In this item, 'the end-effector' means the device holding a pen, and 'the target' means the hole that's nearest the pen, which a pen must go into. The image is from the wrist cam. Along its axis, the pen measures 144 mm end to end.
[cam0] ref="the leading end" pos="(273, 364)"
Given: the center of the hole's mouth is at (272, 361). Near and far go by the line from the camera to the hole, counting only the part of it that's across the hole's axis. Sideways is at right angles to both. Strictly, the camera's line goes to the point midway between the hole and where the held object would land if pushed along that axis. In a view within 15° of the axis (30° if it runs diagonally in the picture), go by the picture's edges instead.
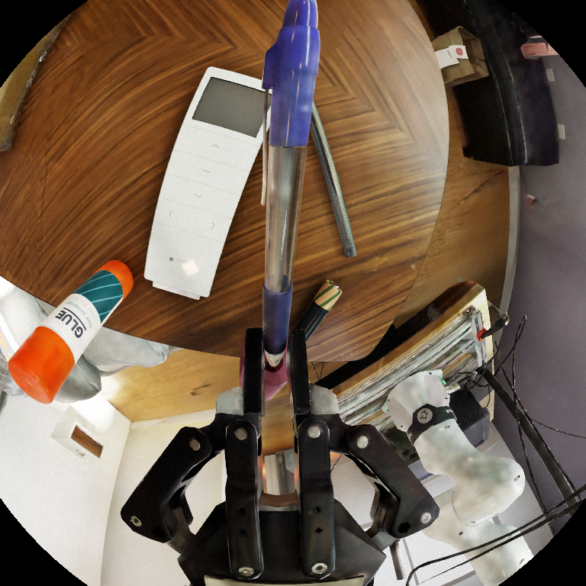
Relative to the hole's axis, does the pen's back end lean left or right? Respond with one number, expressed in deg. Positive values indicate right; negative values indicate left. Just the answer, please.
-14
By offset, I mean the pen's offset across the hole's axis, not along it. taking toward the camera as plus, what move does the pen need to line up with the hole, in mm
-3.0 mm
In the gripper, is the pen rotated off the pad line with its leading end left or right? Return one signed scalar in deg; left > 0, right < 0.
+2
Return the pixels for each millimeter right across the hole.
1.8
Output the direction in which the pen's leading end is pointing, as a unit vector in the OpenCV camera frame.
[-0.08, 0.71, 0.70]
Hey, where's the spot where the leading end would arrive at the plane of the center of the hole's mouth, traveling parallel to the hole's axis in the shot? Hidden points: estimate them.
(272, 366)
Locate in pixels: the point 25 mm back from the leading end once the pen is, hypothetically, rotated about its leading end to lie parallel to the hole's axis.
(287, 343)
